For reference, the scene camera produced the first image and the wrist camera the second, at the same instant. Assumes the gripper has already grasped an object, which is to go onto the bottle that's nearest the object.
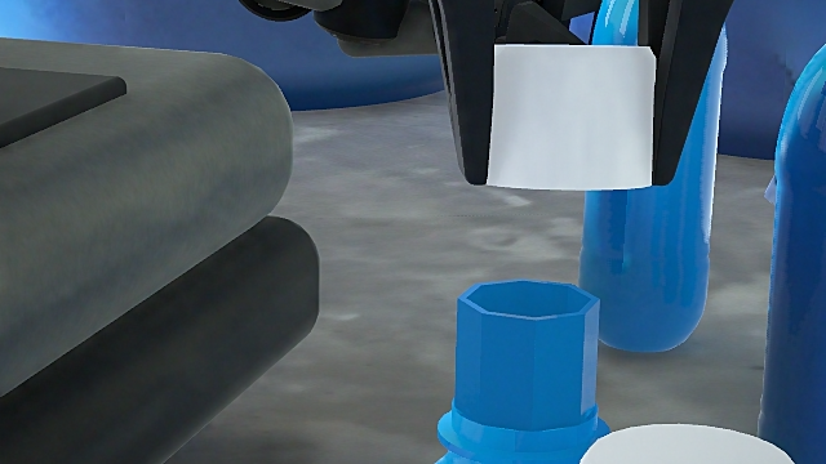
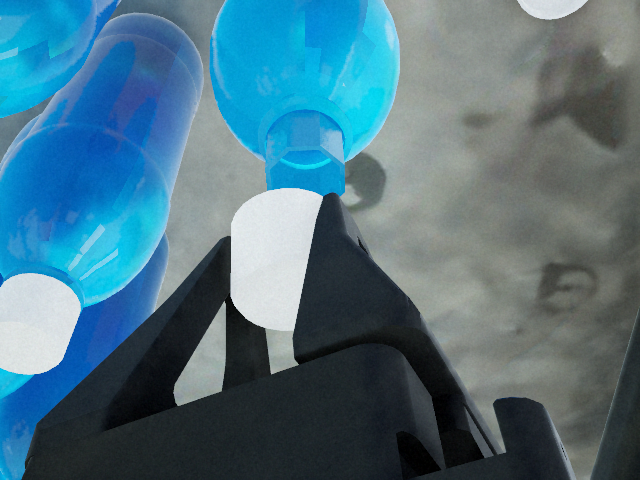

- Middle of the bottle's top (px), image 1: x=528, y=298
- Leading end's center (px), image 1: x=565, y=182
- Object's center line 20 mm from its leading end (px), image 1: x=567, y=69
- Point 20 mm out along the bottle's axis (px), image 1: x=532, y=190
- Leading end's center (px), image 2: x=286, y=229
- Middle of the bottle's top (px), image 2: x=305, y=180
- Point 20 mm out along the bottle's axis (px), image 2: x=305, y=220
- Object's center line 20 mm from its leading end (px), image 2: x=291, y=285
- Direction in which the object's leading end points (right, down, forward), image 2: [-0.09, -0.72, 0.69]
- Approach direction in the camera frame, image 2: [-0.02, -0.62, 0.78]
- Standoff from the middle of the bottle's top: 21.5 mm
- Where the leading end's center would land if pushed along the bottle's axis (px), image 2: x=288, y=186
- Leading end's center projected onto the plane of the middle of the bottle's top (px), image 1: x=560, y=299
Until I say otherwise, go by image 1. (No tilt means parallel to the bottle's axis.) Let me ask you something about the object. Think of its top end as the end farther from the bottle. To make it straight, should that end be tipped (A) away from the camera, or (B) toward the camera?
B
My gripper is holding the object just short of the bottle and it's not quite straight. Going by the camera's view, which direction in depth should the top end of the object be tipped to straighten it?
Toward the camera
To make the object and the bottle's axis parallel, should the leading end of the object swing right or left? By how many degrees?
Left, 1°
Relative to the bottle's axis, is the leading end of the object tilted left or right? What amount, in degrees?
Right, 1°
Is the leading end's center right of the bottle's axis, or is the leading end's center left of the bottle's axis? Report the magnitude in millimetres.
Right, 5.7 mm
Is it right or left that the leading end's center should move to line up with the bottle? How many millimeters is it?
Left, 5.7 mm
